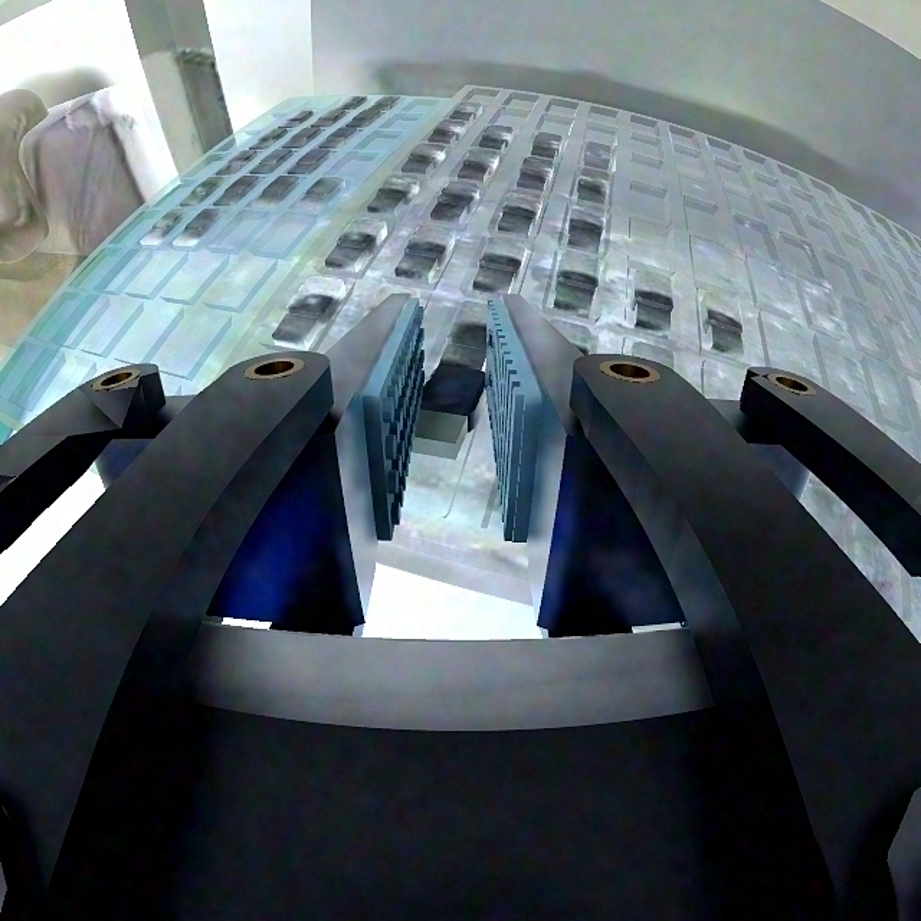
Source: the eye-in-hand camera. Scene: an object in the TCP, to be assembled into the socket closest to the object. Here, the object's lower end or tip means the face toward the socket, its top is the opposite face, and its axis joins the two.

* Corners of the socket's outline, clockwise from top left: [415, 385], [485, 401], [448, 518], [369, 496]
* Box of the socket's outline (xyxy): [369, 385, 485, 518]
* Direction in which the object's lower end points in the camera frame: [0.00, 0.75, 0.66]
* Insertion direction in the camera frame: [-0.01, 0.49, 0.87]
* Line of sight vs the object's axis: 53°
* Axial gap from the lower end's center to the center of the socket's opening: 7.7 mm
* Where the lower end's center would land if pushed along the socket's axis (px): [448, 438]
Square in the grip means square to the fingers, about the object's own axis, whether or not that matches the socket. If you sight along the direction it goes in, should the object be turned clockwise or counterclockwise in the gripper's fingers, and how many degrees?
Counterclockwise, 15 degrees
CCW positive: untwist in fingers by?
+15°
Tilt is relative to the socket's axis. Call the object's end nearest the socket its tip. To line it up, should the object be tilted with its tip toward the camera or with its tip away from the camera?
Tilt it 20° with its tip away from the camera.
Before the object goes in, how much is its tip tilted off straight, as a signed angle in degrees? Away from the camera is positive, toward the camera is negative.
-20°
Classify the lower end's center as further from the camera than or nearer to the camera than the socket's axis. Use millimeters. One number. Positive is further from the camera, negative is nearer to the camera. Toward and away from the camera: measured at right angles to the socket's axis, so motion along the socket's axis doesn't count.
2.1
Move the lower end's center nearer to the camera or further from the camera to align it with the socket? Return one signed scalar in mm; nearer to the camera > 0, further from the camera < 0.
2.1
